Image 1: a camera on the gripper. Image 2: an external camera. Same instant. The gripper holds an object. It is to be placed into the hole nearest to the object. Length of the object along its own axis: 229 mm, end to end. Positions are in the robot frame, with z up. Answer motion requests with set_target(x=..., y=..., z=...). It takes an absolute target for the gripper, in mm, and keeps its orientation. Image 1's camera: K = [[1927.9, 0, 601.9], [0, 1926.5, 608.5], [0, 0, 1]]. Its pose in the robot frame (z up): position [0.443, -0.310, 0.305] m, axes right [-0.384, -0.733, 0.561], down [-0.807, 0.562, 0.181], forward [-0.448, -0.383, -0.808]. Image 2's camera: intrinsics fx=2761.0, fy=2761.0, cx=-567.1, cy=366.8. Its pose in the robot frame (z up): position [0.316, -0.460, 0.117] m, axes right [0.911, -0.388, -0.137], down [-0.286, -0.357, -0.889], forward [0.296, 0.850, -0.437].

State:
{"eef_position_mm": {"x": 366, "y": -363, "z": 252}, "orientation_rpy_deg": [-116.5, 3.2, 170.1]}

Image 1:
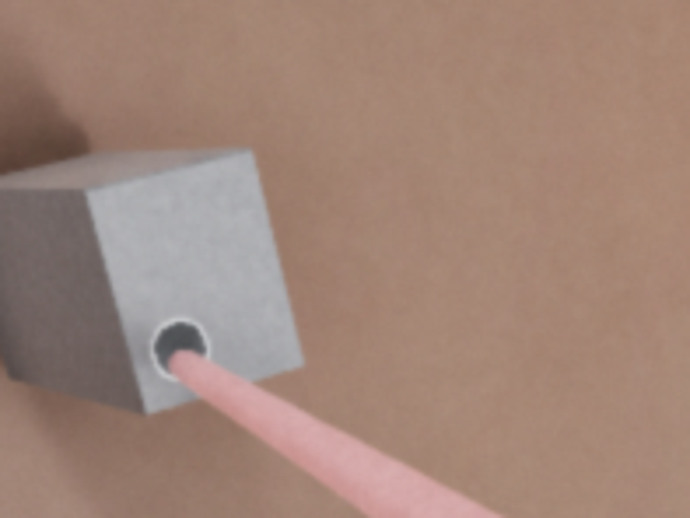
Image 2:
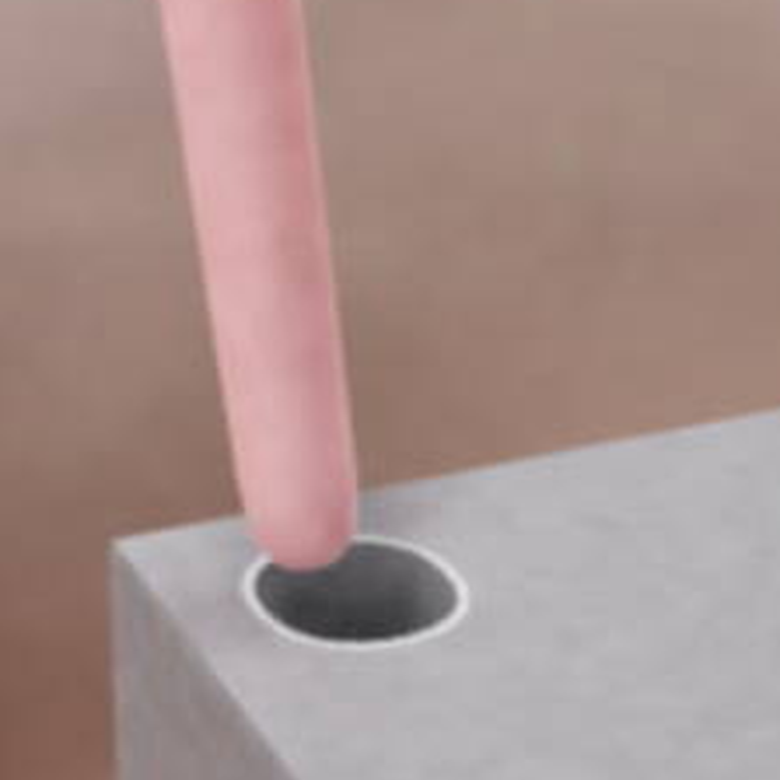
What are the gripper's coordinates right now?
{"x": 366, "y": -363, "z": 252}
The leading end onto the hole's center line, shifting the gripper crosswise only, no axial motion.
set_target(x=367, y=-364, z=252)
